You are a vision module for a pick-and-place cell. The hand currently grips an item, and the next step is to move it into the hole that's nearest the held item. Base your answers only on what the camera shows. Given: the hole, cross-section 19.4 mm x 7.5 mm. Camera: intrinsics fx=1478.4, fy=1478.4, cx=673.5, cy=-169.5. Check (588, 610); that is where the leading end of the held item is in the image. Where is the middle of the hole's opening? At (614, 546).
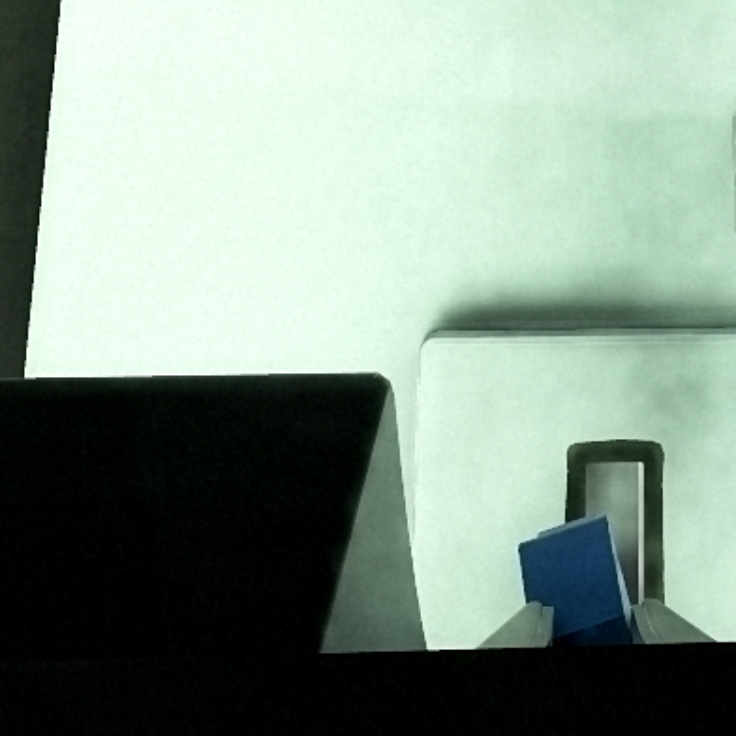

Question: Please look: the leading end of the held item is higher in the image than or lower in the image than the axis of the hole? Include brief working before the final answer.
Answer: Leading end at (588, 610), hole at (614, 546)
Gap along the axis ≈ 20.1 mm
Pushed straight in, it lands at (582, 567)
Its miss has a component of 20.5 px down in the image
Scale that way ≈ 8.83 px/mm
Offset = 20.5 / 8.83 = 2.3 mm
Final answer: Lower

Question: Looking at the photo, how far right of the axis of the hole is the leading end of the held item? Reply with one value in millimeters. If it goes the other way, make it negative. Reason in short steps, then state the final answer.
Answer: Leading end at (588, 610), hole at (614, 546)
Gap along the axis ≈ 20.1 mm
Pushed straight in, it lands at (582, 567)
Its miss has a component of 31.6 px left
Scale that way ≈ 8.1 px/mm
Offset = 31.6 / 8.1 = 3.9 mm
Final answer: -3.9

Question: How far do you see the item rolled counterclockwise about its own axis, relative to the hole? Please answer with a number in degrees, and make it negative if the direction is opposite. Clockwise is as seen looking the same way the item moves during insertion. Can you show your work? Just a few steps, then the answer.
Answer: Across its leading end, its midline runs from (559, 620) to (617, 600)
Matched to the hole, that would run from (558, 610) to (618, 609)
So it's rolled about 16° counterclockwise
Final answer: 16

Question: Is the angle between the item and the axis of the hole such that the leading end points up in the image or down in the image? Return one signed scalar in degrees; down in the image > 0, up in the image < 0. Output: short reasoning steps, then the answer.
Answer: Leading end at (588, 610)
10 mm back along its center line: (589, 636)
If it were straight, that would be at (592, 635)
The difference has a component of 0.7 px down in the image
At about 10.66 px/mm, that's 0.7 / 10.66 = 0.1 mm
Its back end leans asin(0.1 / 10) = 1° that way, so its leading end points up in the image
Final answer: -1

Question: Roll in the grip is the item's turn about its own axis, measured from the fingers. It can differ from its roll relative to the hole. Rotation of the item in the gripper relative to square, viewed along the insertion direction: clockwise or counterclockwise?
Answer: Counterclockwise

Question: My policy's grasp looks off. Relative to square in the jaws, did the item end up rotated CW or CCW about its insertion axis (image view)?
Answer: CCW
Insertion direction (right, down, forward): [-0.09, 0.25, 0.96]
